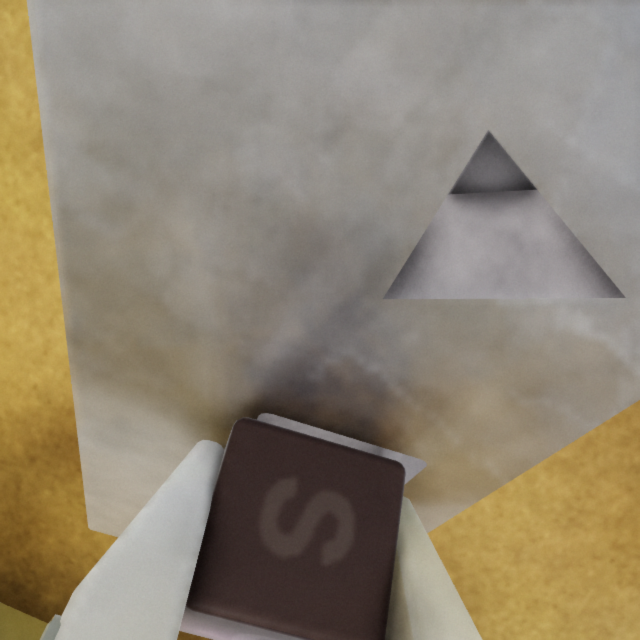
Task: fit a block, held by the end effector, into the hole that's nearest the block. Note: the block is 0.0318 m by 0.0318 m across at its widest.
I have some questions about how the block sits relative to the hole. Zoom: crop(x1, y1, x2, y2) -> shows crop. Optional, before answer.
crop(140, 260, 520, 640)
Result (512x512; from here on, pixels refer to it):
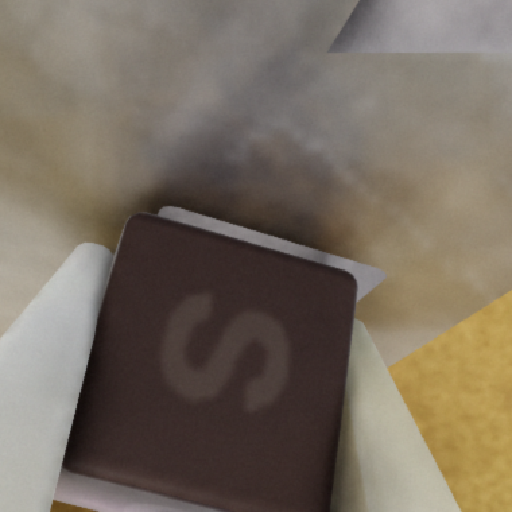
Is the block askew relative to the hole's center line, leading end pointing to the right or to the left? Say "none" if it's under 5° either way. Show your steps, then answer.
Leading end at (222, 276)
30 mm back along its center line: (172, 500)
If it were straight, that would be at (173, 499)
The difference has a component of 0.3 px to the left
At about 8.01 px/mm, that's 0.3 / 8.01 = 0.0 mm
Its back end leans asin(0.0 / 30) = 0° that way
So: none
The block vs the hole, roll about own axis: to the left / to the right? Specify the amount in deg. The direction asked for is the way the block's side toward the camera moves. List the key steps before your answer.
Across its leading end, its midline runs from (117, 246) to (324, 305)
Matched to the hole, that would run from (117, 245) to (324, 306)
So it's rolled about 1° to the left
So: Left, 1°
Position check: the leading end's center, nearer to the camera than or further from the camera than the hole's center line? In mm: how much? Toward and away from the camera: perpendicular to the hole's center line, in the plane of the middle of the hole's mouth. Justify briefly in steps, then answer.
Leading end at (222, 276), hole at (246, 279)
Gap along the axis ≈ 2.1 mm
Pushed straight in, it lands at (225, 262)
Its miss has a component of 11.4 px nearer to the camera
Scale that way ≈ 2.69 px/mm
Offset = 11.4 / 2.69 = 4.2 mm
So: Nearer, 4.2 mm
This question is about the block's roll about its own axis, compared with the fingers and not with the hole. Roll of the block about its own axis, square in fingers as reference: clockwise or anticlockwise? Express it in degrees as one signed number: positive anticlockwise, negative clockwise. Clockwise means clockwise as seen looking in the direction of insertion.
1
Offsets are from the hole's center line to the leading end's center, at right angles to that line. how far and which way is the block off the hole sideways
3.6 mm left
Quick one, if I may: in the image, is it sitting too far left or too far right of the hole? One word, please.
left
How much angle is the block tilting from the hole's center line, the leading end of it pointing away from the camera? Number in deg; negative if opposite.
-1
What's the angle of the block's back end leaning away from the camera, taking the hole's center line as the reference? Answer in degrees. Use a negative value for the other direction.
1
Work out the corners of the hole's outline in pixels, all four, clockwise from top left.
(163, 202), (392, 272), (312, 339), (125, 284)
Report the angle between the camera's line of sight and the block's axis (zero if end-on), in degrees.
69°
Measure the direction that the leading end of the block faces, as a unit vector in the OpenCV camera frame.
[0.19, -0.81, 0.56]
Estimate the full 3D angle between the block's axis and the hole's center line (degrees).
1°
